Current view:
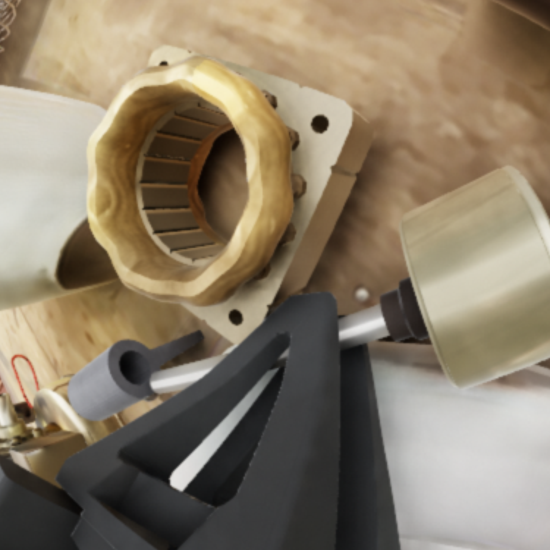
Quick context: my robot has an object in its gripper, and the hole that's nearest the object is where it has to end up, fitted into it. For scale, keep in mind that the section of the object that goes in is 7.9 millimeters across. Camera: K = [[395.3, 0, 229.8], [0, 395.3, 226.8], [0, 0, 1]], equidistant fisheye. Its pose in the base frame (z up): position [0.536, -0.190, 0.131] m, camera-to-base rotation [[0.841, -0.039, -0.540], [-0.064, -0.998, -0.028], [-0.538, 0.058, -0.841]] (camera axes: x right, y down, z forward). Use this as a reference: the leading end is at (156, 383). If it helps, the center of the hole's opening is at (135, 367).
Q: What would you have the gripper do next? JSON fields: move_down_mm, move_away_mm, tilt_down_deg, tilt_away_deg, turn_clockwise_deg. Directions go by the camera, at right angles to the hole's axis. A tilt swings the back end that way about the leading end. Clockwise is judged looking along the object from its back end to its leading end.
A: {"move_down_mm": -8.5, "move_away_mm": -3.3, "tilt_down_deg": -11, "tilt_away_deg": 1, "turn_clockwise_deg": 0}
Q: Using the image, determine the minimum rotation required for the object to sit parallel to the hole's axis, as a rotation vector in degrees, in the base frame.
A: [0, 0, 12]
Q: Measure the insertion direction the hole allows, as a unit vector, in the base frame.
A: [-0.84, -0.54, 0.00]
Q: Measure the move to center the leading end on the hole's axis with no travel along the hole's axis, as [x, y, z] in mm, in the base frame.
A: [-4.4, 6.9, 4.0]
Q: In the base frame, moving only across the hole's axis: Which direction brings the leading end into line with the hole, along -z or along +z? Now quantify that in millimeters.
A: +z, 4.0 mm
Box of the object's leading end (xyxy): [147, 372, 165, 394]
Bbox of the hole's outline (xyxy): [119, 350, 151, 385]
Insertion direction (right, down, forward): [-0.67, 0.57, 0.47]
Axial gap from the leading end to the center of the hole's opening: 1.3 mm
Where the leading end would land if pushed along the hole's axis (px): (154, 384)
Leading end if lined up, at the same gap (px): (137, 366)
